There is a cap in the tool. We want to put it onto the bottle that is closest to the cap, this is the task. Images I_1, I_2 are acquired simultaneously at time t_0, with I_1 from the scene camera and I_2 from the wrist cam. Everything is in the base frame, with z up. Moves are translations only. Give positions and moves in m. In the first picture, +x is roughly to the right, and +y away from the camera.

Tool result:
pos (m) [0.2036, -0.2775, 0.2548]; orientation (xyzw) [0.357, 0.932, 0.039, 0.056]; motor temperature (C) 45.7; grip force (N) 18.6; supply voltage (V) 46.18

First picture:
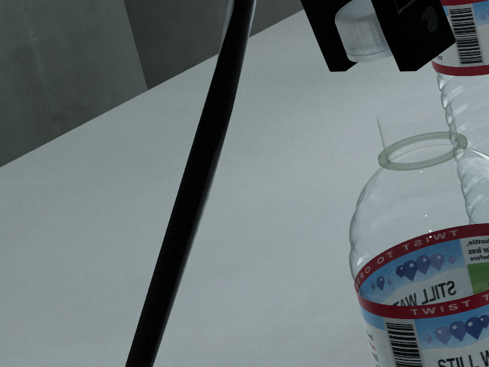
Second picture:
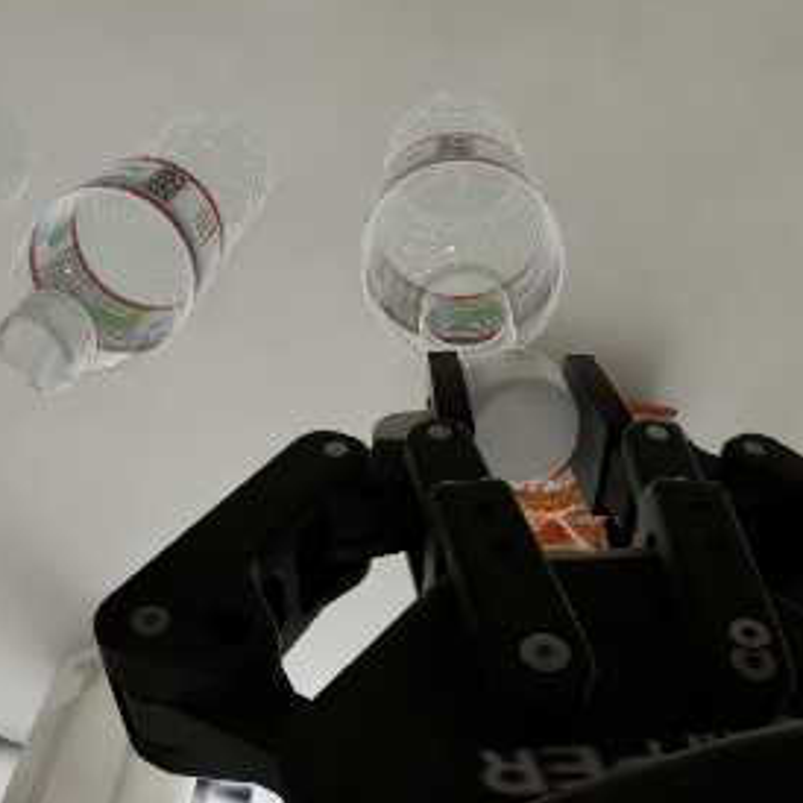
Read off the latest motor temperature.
45.7 C
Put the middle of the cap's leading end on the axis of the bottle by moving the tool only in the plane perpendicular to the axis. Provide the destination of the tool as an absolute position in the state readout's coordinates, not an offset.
[0.2074, -0.2884, 0.2548]
